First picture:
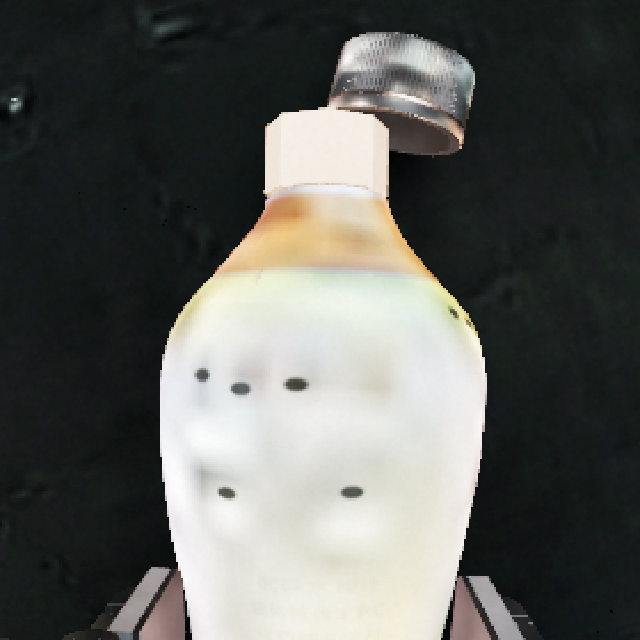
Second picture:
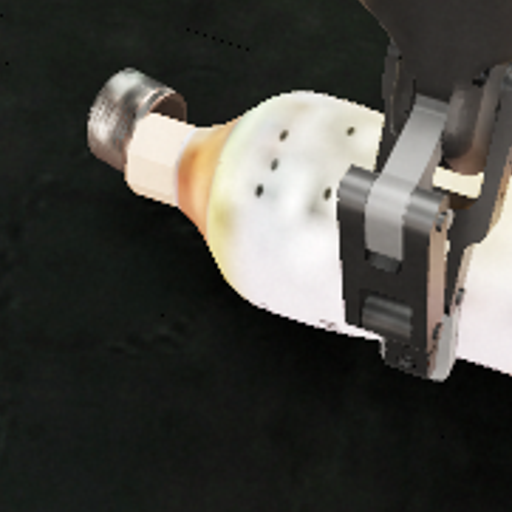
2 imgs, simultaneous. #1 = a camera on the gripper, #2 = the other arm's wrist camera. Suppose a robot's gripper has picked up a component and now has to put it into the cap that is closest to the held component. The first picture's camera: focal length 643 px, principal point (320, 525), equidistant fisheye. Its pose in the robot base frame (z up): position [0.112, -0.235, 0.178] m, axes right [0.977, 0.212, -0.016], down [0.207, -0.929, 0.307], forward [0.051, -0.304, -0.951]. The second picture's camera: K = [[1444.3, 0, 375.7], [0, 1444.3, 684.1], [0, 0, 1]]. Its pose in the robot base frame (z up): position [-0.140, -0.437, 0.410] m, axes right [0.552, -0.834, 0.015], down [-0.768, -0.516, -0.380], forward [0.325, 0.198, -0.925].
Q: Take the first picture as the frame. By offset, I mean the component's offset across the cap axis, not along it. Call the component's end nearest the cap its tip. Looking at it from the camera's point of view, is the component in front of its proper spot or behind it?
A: front
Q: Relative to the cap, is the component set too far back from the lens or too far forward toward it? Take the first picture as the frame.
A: Too far forward toward the lens, 8 mm.
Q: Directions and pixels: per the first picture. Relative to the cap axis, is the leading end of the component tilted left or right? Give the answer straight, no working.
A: left
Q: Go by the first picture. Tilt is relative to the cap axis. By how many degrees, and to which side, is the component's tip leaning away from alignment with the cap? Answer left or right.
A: 11 degrees, left
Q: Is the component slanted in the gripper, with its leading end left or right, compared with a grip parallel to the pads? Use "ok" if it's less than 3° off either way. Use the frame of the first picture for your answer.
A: ok
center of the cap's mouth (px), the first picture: (393, 131)
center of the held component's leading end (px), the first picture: (327, 126)
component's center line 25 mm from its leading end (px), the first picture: (324, 239)
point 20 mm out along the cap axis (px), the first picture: (374, 213)
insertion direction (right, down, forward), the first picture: [0.21, -0.93, -0.31]
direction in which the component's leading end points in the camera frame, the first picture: [0.02, -0.95, -0.31]
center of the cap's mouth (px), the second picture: (160, 138)
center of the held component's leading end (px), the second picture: (143, 152)
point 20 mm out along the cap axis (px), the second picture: (209, 165)
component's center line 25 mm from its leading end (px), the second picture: (213, 176)
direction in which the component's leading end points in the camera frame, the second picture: [-0.92, -0.36, 0.13]
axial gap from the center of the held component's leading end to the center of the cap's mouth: 5 mm
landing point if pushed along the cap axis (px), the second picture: (131, 146)
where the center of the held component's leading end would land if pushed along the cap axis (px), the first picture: (332, 107)
